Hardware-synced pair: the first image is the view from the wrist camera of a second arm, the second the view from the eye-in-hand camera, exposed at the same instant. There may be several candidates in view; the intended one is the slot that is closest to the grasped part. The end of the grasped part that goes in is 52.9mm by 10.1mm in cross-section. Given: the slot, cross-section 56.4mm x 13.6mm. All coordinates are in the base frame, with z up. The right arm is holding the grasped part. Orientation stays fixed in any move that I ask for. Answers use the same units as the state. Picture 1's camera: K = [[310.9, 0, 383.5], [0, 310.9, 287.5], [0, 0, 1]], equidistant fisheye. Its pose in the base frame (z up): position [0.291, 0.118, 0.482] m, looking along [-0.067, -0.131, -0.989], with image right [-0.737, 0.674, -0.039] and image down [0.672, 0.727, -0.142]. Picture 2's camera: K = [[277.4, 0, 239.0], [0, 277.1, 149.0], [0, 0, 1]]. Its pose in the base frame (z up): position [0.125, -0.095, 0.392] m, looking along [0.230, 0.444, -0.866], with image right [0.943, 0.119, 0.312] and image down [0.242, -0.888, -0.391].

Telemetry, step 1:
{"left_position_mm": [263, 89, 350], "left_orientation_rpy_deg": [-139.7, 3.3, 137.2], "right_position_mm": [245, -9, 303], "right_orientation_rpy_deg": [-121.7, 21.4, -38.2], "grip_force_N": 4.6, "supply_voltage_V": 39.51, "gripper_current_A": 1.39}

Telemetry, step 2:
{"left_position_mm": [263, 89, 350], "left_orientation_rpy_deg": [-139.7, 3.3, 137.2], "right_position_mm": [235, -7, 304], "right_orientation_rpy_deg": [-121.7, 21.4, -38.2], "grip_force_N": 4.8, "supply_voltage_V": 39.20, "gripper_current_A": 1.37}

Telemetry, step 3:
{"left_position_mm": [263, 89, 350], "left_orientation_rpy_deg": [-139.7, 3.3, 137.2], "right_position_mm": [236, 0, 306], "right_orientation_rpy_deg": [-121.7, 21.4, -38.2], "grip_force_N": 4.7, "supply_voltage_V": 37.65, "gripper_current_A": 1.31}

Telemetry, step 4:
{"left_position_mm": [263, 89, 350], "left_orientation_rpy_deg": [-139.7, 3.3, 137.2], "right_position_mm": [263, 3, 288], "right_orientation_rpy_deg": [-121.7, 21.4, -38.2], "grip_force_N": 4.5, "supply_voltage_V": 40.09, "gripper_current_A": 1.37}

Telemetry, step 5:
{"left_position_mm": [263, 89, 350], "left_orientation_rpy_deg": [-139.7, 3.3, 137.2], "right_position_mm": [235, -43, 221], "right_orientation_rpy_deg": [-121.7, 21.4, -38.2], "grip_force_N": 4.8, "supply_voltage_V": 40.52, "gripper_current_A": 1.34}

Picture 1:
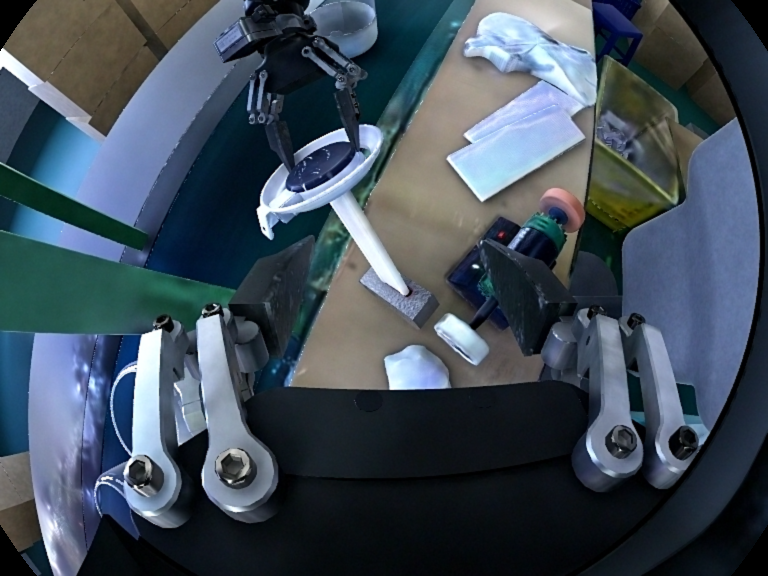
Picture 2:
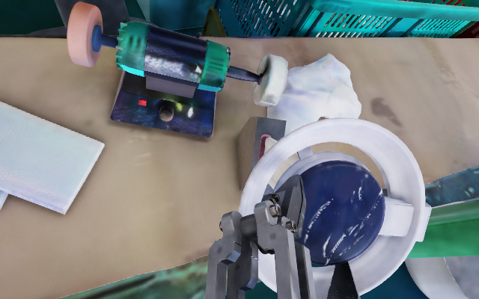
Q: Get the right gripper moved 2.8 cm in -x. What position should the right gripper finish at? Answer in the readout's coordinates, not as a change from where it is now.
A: [207, -43, 221]
